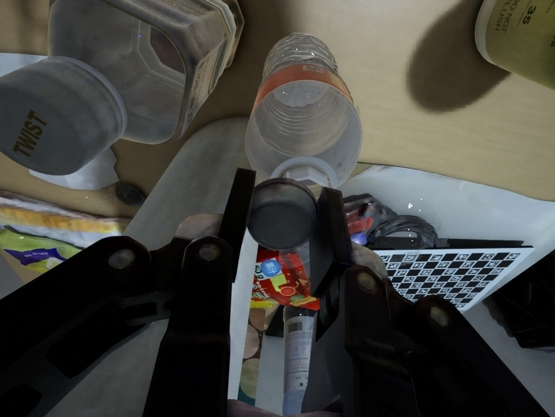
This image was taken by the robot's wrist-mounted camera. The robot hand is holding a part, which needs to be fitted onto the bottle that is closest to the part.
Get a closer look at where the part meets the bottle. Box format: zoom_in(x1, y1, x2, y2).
zoom_in(210, 110, 400, 300)
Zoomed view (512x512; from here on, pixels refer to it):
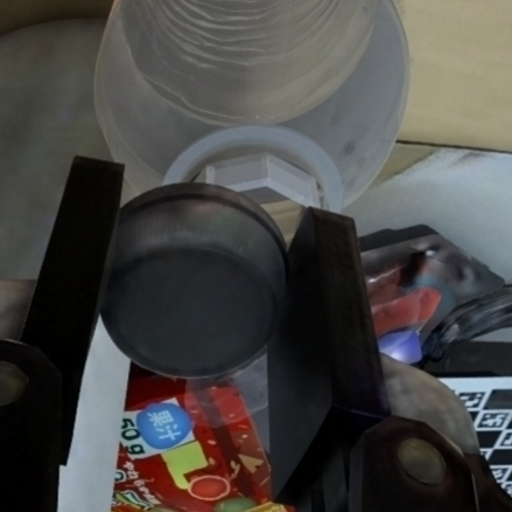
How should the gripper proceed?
Swing the part's back end 5° away from the camera, pivoting on its leading end. Move the part 9.4 mm right. Then guide it straight on.
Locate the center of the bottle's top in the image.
(251, 241)
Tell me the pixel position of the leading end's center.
(192, 267)
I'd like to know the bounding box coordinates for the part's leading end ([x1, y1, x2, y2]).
[96, 182, 287, 338]
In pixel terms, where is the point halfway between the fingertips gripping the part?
(198, 234)
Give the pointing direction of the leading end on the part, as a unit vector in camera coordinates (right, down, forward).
[0.03, -0.60, 0.80]
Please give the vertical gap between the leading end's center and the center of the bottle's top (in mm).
6.5
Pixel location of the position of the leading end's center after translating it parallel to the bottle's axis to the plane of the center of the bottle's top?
(193, 240)
